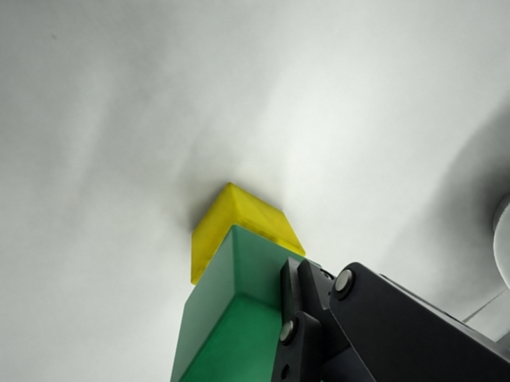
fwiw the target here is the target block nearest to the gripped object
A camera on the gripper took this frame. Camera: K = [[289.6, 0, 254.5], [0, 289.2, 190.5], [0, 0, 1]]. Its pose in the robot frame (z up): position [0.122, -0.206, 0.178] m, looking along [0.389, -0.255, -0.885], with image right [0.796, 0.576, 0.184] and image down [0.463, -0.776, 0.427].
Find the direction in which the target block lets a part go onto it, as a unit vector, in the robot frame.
[0.00, 0.00, -1.00]
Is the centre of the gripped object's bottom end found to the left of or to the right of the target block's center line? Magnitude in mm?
Left, 0.3 mm
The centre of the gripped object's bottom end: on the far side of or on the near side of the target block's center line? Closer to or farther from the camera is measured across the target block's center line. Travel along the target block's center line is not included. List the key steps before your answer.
Leading end at [252, 284], target block at [249, 269]
Gap along the axis ≈ 21.3 mm
Pushed straight on, it lands at [246, 256]
Its miss has a component of 13.2 px to the near side
Scale that way ≈ 1.39 px/mm
Offset = 13.2 / 1.39 = 9.5 mm
So: Near side
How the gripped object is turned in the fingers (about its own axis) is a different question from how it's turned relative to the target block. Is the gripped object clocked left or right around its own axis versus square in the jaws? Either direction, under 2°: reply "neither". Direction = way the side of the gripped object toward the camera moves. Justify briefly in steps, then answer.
Across its leading end, its midline runs from [207, 264] to [294, 302]
Square in the fingers, that would run from [208, 263] to [294, 302]
So it's rolled about 1° left
So: neither
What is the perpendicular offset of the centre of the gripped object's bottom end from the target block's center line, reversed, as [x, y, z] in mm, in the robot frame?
[7.1, -6.3, 0.0]
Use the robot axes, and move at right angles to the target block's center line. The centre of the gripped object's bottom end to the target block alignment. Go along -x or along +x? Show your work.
Move right ≈ 0.3 mm, along [0.69, 0.72, 0.00]
Move to the far side ≈ 9.5 mm, along [0.72, -0.69, 0.00]
x: 0.3 × 0.69 + 9.5 × 0.72 = 7.0 mm
So: +x
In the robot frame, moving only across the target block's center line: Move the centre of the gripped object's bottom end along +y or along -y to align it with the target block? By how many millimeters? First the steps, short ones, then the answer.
Move right ≈ 0.3 mm, along [0.69, 0.72, 0.00]
Move to the far side ≈ 9.5 mm, along [0.72, -0.69, 0.00]
y: 0.3 × 0.72 + 9.5 × -0.69 = -6.3 mm
So: -y, 6.3 mm
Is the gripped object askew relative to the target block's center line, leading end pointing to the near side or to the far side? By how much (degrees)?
Far side, 8°
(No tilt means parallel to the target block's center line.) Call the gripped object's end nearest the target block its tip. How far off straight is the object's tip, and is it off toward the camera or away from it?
8°, away from the camera
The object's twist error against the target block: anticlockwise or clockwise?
The twist error is anticlockwise.
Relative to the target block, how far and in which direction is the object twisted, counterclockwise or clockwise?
It's twisted 5° counterclockwise.
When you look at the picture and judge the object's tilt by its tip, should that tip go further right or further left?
The tip should go further left.
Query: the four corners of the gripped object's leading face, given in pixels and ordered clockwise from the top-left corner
[233, 221], [321, 264], [269, 336], [183, 303]
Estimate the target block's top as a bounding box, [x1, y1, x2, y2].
[189, 218, 308, 311]
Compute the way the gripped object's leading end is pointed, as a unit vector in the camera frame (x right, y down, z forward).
[-0.10, -0.32, 0.94]
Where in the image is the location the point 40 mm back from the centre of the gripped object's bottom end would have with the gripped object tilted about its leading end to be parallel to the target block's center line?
[272, 361]
